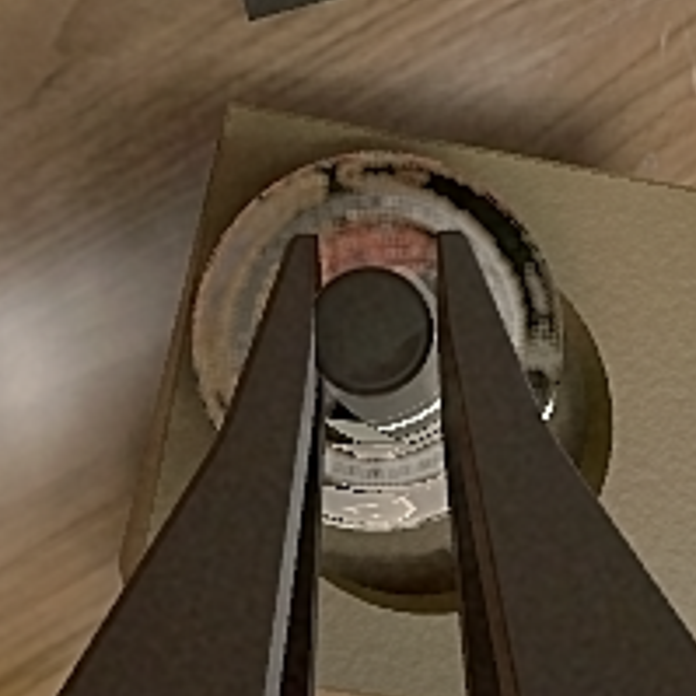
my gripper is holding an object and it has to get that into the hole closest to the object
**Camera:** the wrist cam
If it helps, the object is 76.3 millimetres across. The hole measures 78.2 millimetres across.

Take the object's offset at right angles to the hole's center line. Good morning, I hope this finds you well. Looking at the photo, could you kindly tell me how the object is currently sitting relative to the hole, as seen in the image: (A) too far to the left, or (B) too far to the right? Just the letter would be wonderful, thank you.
A

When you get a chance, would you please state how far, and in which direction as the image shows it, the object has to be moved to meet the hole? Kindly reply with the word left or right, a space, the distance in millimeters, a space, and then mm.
right 12.7 mm

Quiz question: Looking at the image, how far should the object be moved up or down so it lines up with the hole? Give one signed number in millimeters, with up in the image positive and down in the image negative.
-17.1 mm

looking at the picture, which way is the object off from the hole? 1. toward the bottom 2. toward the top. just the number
2

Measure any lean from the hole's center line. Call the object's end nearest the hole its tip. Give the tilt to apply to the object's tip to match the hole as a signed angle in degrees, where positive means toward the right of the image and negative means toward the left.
-7°
